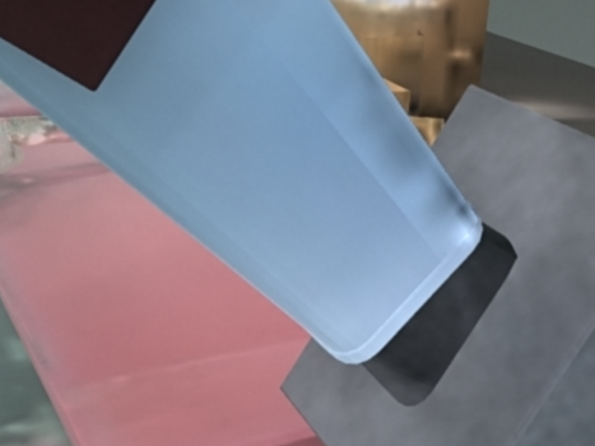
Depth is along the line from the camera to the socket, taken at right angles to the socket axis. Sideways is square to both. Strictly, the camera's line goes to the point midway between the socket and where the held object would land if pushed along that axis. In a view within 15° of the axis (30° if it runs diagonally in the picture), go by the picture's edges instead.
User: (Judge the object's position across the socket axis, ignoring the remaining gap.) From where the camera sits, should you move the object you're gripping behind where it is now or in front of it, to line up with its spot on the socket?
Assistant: In front
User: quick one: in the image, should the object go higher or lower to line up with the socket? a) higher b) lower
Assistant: b
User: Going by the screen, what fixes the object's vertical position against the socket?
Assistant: Bring it lower
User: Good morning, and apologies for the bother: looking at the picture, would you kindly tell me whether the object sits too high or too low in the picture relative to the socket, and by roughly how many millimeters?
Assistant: Too high, by 2 mm
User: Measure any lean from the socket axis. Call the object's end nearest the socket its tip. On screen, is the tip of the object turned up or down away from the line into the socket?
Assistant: down
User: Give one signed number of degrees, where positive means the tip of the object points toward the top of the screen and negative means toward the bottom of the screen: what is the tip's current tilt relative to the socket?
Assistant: -13
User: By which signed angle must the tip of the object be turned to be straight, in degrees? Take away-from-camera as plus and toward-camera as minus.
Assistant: -11°
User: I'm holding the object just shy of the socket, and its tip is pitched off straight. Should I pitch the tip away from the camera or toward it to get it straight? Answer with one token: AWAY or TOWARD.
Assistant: TOWARD
